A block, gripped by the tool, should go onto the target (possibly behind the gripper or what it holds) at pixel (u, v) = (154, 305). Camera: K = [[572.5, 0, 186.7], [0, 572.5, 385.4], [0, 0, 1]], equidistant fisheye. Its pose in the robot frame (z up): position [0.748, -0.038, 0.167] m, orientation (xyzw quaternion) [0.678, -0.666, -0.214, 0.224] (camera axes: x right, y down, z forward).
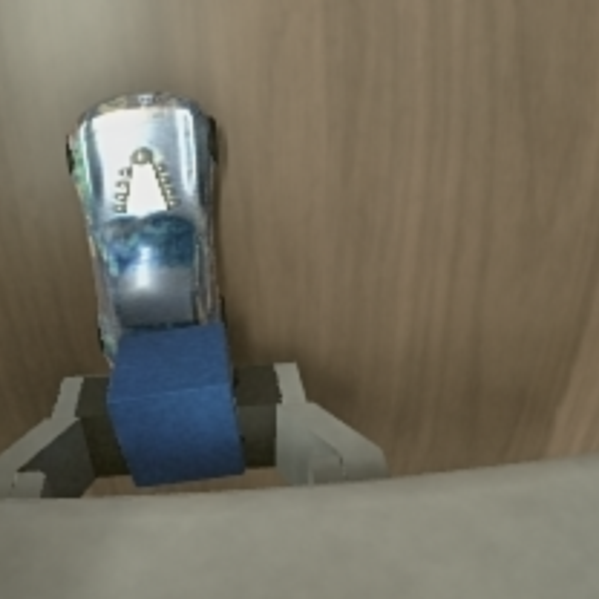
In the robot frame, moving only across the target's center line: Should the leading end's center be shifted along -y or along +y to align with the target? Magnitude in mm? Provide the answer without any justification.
6.1 mm +y

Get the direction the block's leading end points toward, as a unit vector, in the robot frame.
[0.00, -0.01, -1.00]

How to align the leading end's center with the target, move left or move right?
Left

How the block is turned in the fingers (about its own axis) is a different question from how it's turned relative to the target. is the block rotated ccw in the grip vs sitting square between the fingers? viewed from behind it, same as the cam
yes

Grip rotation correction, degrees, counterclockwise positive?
-6°

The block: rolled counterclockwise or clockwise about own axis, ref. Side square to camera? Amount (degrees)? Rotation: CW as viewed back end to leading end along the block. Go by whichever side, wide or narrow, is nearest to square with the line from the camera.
12 degrees counterclockwise

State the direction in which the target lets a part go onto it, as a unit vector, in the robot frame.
[0.00, 0.00, -1.00]

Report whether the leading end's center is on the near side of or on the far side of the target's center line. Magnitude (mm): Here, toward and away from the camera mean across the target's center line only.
16.5 mm to the far side
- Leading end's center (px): x=180, y=372
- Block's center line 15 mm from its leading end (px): x=179, y=411
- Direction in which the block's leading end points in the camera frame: [0.00, -0.59, 0.81]
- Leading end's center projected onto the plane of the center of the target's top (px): x=180, y=365
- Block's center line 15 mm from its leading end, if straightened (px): x=180, y=411
